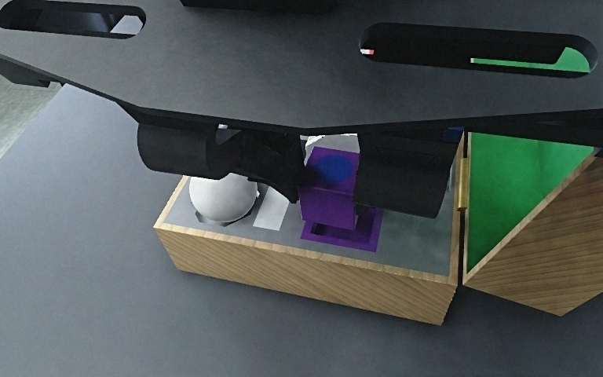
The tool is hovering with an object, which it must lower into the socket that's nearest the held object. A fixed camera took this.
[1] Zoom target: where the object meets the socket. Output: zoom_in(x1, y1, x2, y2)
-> zoom_in(230, 130, 390, 290)
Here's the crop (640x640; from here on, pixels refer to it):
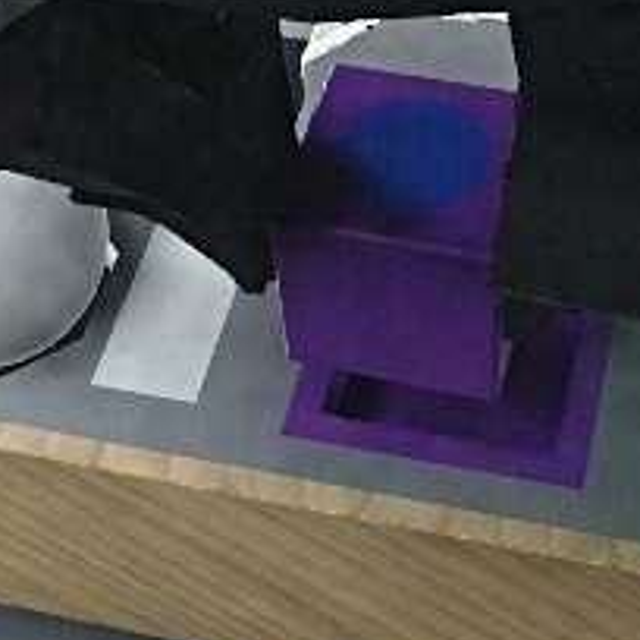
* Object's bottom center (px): (417, 300)
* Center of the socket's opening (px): (458, 340)
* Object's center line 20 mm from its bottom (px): (411, 169)
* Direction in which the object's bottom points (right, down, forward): [0.08, 0.65, 0.75]
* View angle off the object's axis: 38.6°
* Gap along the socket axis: 10 mm
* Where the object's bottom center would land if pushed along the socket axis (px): (418, 355)
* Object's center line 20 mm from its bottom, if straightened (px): (412, 169)

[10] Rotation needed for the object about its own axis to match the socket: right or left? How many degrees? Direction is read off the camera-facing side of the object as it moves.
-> Right, 1.3°

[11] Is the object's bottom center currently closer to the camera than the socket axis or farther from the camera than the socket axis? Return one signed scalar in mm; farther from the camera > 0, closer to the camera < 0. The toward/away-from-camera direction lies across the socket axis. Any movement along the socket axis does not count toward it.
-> -2

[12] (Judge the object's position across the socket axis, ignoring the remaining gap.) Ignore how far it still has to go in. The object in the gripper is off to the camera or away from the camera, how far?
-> To the camera, 2 mm.

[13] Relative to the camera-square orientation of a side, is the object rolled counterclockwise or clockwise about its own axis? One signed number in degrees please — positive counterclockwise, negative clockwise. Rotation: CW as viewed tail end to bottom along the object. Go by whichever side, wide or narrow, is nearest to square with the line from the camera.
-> -16.6

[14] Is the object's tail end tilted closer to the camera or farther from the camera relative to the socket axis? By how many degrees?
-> Farther, 0.3°
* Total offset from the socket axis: 5 mm
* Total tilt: 0.5°
